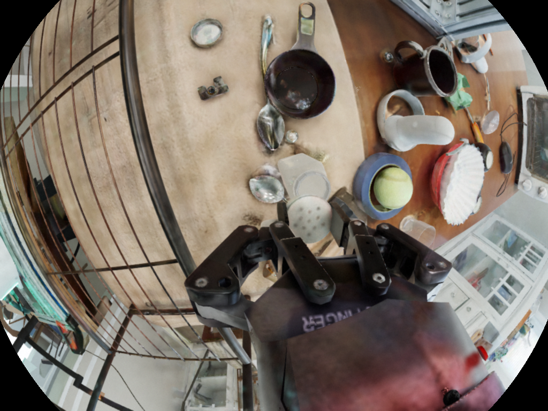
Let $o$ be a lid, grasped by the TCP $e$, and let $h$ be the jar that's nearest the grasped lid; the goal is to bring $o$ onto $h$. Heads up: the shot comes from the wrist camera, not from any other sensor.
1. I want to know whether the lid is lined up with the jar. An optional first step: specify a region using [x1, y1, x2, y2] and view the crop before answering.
[250, 140, 360, 250]
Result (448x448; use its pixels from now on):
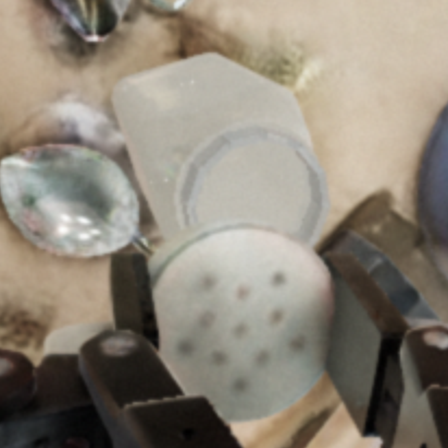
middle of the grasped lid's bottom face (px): (226, 310)
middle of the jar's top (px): (260, 206)
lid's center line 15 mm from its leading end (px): (241, 326)
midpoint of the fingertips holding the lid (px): (229, 296)
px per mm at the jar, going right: 4.1
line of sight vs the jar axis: 24°
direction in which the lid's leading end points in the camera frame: [-0.04, -0.16, 0.99]
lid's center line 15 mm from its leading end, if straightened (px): (244, 341)
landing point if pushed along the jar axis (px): (203, 269)

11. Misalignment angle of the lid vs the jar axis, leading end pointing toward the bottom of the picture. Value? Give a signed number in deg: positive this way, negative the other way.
12

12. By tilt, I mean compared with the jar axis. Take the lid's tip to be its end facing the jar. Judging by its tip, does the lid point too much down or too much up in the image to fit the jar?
down

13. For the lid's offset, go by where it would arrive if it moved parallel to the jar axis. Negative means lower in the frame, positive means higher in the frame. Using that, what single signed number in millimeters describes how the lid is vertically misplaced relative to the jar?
-15 mm

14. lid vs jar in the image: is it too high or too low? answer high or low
low

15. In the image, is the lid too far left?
Yes

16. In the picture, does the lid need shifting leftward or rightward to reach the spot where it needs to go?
It needs shifting rightward.

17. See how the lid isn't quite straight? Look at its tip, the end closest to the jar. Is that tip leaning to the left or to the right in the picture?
Right

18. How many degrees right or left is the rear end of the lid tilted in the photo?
3° left.
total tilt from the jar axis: 13°
